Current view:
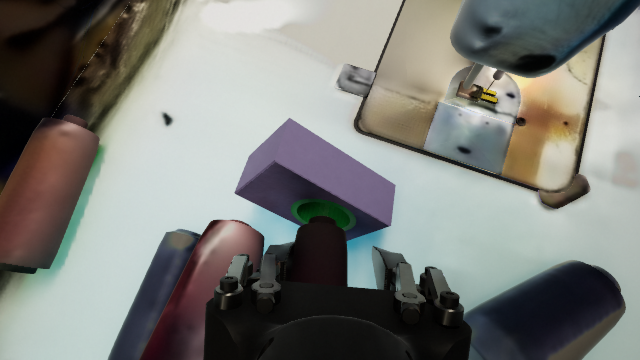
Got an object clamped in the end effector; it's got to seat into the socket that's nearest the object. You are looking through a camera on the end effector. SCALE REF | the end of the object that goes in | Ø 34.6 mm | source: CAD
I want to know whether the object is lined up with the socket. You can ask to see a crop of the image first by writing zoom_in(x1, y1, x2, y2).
zoom_in(250, 150, 390, 290)
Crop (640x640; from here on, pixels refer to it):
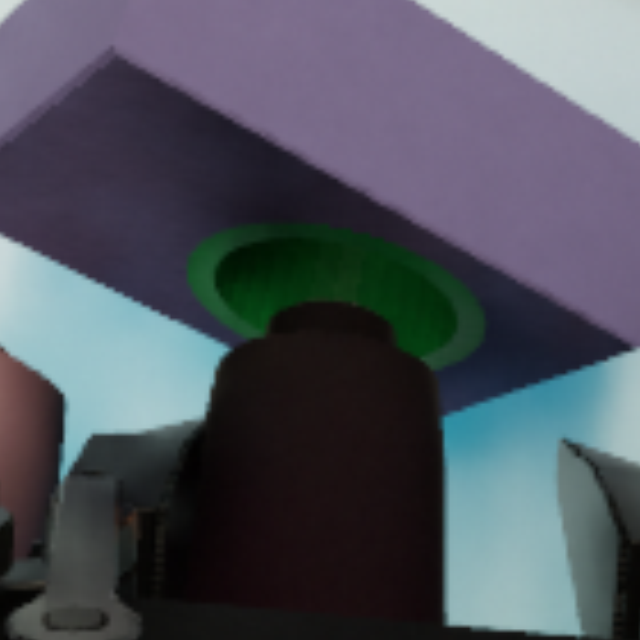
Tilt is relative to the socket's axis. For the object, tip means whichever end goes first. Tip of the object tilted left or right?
Left
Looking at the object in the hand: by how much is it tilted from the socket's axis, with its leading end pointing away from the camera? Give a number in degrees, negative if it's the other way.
1.2
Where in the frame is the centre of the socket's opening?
(334, 303)
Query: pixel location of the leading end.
(331, 326)
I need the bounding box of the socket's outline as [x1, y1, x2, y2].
[214, 238, 457, 361]
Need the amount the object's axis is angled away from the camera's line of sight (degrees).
63.2
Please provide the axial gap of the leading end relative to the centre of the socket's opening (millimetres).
3.7
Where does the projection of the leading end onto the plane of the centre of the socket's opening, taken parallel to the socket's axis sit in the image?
(336, 304)
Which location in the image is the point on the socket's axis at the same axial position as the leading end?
(329, 325)
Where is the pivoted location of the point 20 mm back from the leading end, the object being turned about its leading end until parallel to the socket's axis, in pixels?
(302, 453)
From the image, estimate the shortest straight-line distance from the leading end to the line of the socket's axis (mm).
0.4
